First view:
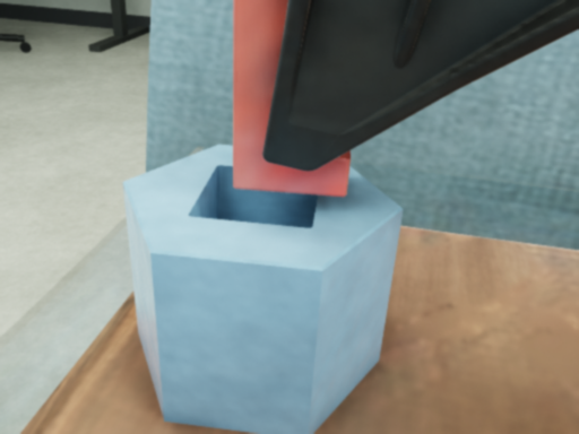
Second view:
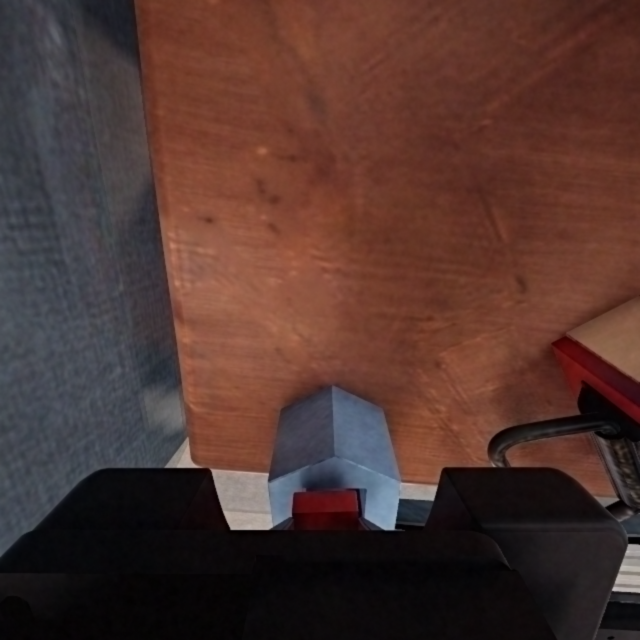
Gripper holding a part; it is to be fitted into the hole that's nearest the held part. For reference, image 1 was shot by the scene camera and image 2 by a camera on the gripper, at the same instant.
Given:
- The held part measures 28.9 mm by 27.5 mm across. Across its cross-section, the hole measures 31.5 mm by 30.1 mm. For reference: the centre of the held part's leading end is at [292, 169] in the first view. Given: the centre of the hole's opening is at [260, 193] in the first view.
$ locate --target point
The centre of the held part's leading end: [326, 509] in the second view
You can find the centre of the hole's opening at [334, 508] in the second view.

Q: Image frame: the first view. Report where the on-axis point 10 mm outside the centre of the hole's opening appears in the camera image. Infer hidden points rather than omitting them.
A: [261, 158]
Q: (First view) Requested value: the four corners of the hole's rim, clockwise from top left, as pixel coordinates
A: [217, 164], [321, 174], [312, 228], [187, 216]
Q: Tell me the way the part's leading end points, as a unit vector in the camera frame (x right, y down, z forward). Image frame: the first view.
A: [-0.05, 0.88, 0.48]
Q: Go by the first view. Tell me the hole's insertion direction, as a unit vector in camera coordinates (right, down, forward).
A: [-0.05, 0.88, 0.48]
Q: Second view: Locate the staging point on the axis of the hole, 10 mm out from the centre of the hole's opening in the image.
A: [334, 528]
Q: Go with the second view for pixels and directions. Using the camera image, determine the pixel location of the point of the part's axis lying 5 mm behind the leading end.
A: [326, 520]
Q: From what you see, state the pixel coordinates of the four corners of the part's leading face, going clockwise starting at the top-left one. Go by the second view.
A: [293, 491], [356, 489], [356, 526], [298, 528]
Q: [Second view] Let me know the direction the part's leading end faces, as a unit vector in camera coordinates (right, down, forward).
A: [0.01, -0.42, 0.91]
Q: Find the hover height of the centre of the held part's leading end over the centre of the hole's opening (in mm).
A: 5.8 mm
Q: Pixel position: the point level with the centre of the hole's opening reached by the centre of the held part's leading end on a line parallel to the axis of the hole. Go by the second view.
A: [326, 498]
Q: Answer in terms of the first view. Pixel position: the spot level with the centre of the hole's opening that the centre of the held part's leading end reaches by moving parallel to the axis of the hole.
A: [291, 189]
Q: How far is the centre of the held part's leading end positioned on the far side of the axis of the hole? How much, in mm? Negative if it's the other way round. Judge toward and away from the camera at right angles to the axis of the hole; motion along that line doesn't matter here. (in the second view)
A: -8.0
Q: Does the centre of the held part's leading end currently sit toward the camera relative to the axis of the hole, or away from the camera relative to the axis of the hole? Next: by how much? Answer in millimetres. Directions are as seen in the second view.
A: toward, 8.0 mm
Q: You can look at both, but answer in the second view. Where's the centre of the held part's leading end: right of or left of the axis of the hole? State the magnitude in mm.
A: left, 3.8 mm
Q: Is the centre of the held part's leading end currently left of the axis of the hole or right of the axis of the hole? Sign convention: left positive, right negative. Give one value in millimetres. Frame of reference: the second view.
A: 3.8
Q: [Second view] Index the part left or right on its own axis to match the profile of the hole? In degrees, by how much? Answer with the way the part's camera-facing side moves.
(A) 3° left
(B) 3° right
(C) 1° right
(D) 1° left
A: B
